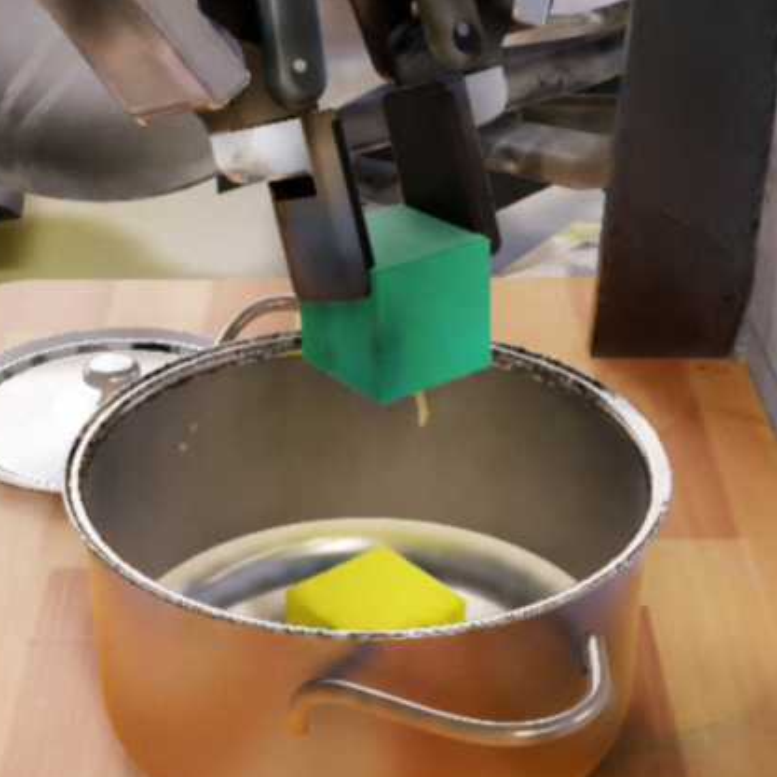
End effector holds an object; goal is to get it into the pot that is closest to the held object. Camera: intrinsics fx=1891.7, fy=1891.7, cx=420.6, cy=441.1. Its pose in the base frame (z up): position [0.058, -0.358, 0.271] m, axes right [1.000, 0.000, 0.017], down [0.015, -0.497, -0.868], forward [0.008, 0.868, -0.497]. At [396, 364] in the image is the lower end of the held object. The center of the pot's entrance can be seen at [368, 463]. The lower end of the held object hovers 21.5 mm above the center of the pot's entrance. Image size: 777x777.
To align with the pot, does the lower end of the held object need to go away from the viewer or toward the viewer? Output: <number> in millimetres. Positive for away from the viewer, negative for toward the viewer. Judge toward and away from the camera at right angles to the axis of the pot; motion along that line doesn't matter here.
-5.1

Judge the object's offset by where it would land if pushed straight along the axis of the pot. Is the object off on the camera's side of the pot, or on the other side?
the other side

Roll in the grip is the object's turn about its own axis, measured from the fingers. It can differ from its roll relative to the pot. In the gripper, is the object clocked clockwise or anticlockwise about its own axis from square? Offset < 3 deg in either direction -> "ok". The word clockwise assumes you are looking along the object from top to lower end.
ok

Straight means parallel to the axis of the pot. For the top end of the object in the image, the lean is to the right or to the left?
left

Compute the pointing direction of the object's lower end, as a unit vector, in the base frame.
[0.04, -0.04, -1.00]

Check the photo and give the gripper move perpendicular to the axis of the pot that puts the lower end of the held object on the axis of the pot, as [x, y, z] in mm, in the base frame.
[-5.8, -5.1, 0.0]

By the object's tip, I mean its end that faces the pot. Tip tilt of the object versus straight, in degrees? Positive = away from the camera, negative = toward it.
-2°

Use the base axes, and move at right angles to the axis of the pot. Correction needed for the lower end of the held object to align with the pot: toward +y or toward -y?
-y
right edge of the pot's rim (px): [650, 465]
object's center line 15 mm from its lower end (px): [394, 299]
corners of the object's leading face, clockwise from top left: [300, 361], [410, 324], [493, 367], [381, 407]
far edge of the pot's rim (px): [370, 336]
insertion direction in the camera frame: [-0.02, 0.87, 0.50]
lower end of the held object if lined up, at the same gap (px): [368, 375]
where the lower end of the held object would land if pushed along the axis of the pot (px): [395, 451]
